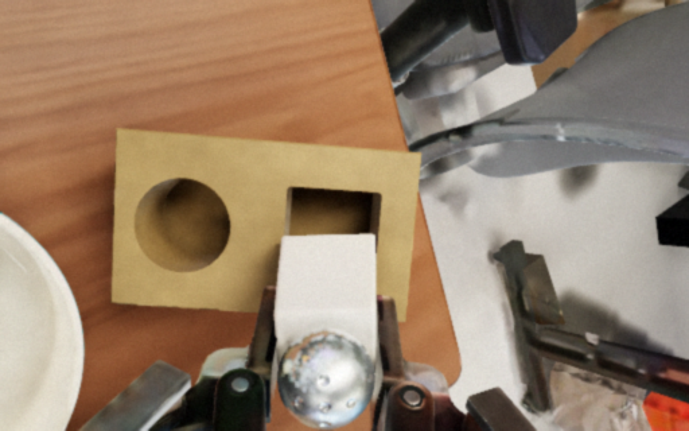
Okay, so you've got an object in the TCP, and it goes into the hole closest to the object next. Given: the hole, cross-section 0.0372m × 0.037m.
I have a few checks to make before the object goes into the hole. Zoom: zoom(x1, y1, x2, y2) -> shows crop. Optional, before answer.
zoom(200, 131, 500, 431)
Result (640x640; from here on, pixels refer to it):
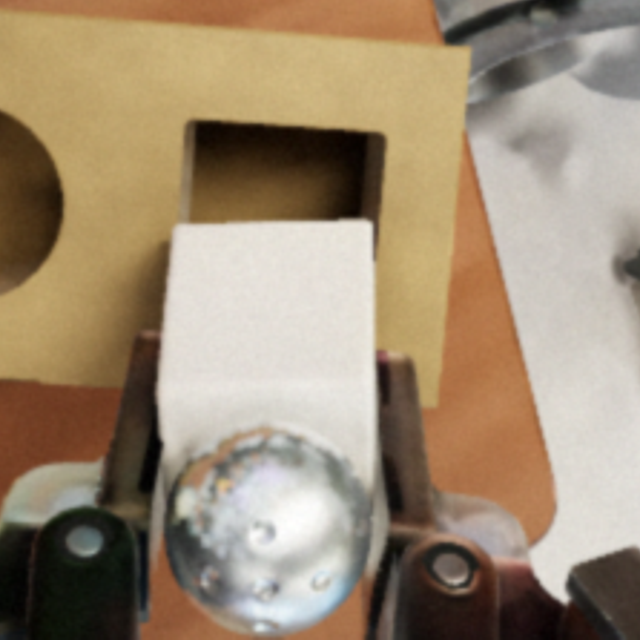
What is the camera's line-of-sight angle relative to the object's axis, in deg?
23
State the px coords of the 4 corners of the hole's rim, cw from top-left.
[185, 117], [387, 132], [370, 331], [171, 317]
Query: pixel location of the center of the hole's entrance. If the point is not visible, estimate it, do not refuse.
[278, 225]
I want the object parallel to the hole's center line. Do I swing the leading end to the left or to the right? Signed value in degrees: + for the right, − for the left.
-1
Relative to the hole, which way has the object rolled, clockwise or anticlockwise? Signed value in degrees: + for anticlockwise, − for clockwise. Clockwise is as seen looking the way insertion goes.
6
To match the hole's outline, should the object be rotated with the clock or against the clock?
with
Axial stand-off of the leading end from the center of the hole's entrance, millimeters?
Can't tell exactly from nearly end-on: probably 0 to 6 mm. A look from the side would settle it.
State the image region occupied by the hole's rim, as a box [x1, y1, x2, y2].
[171, 117, 387, 331]
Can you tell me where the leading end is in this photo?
[274, 312]
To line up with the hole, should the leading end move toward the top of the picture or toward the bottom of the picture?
up
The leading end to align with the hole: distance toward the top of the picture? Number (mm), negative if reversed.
15
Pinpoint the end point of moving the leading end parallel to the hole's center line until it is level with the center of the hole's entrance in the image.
[274, 308]
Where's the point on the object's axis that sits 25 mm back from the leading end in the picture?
[273, 374]
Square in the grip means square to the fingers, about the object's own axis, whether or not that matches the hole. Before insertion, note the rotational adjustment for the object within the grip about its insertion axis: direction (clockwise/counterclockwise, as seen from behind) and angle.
Clockwise, 7°
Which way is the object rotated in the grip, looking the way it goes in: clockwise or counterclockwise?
counterclockwise
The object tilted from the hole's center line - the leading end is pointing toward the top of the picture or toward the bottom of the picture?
up
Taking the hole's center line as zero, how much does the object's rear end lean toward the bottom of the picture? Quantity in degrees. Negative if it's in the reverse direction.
10
